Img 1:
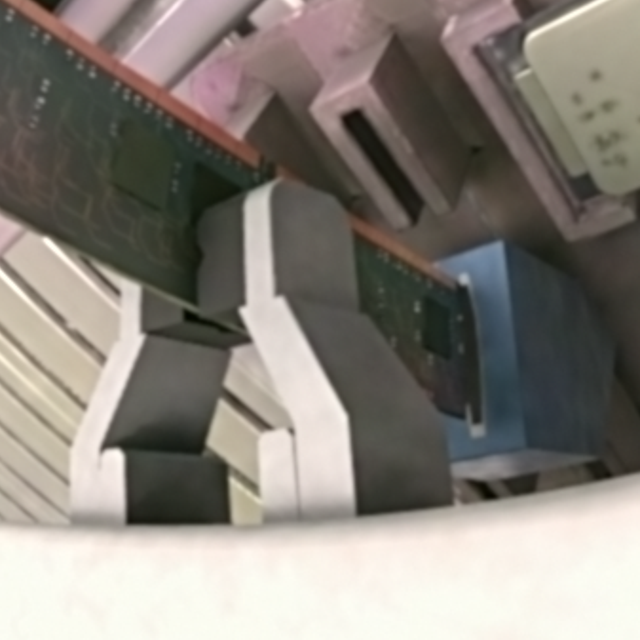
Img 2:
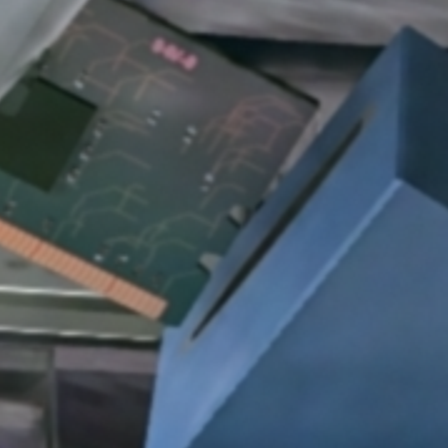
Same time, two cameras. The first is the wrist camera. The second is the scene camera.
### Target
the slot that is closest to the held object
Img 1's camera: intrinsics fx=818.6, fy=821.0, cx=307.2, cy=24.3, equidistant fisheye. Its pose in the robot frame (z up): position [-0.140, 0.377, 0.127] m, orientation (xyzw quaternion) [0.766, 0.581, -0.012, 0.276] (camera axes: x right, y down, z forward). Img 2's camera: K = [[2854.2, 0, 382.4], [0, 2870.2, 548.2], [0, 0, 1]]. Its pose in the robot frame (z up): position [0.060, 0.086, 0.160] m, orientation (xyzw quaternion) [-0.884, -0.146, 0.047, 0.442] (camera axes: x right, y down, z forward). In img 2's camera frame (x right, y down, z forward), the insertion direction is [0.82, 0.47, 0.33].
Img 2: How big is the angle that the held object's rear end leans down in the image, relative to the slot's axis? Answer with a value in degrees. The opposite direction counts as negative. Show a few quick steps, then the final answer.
Leading end at [247, 218]
20 mm back along its center line: [71, 130]
If it were straight, that would be at [79, 116]
The difference has a component of 16.3 px down in the image
At about 10.09 px/mm, that's 16.3 / 10.09 = 1.6 mm
Its rear end leans asin(1.6 / 20) = 5° that way, so its leading end points up in the image
Answer: 5
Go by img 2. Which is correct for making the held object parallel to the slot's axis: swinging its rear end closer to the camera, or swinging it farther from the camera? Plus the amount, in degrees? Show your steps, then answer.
If it were straight, the held object would be seen about 76° from end-on
It's seen about 79° from end-on
Its rear end leans 79 - 76 = 3° farther from the camera, so its leading end points closer to the camera
Answer: Closer, 3 degrees
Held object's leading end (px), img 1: [462, 350]
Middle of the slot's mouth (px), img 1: [470, 353]
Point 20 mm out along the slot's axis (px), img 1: [418, 335]
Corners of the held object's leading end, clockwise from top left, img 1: [457, 285], [462, 283], [467, 419], [462, 420]
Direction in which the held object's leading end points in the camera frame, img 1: [0.65, 0.54, 0.54]
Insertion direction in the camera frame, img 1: [0.65, 0.47, 0.60]
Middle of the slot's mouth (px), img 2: [274, 234]
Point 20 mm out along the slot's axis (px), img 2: [108, 132]
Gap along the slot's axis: 3.3 mm
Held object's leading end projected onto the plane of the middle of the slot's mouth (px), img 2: [273, 235]
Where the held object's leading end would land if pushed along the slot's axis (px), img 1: [470, 352]
